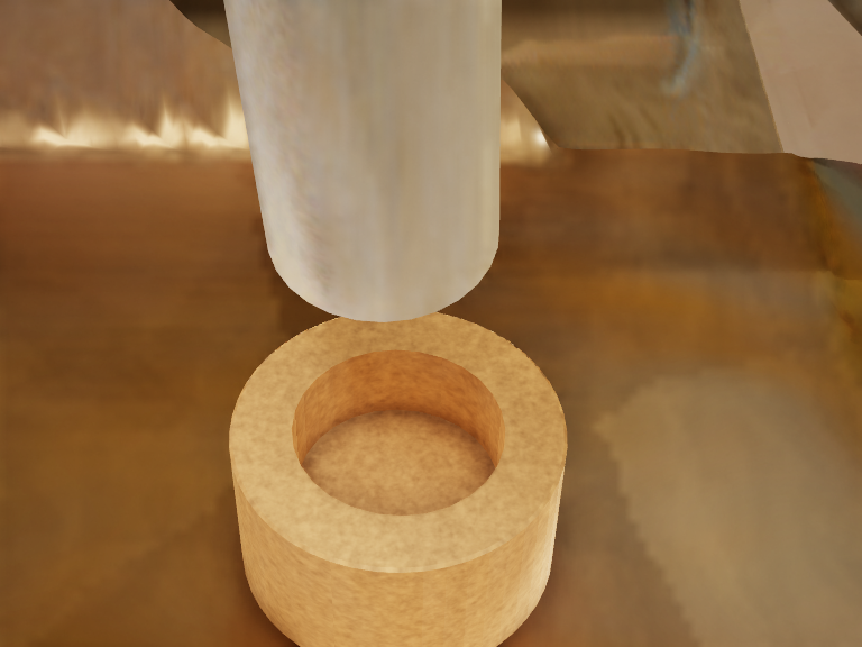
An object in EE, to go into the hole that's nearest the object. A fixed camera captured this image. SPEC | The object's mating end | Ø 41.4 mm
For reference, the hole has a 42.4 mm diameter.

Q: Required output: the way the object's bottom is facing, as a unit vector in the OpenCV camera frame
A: [0.00, 0.61, 0.79]
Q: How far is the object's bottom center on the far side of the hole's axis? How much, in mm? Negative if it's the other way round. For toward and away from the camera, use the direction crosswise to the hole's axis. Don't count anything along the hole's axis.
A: 4
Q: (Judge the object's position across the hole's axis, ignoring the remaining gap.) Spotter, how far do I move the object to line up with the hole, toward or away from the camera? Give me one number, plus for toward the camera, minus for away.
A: +4 mm
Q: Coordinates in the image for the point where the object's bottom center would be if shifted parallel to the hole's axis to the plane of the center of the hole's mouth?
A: [383, 414]
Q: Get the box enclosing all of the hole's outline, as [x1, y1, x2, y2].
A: [291, 350, 504, 515]
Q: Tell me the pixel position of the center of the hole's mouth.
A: [398, 428]
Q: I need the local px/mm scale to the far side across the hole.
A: 3.9
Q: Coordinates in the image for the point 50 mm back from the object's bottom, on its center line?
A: [373, 12]
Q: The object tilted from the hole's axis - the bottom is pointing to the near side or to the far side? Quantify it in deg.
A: Far side, 6°
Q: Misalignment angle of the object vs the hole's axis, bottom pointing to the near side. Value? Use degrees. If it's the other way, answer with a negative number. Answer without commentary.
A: -6
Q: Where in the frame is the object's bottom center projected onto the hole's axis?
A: [400, 247]
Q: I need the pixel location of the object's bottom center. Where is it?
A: [383, 232]
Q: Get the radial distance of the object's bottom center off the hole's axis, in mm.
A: 5 mm
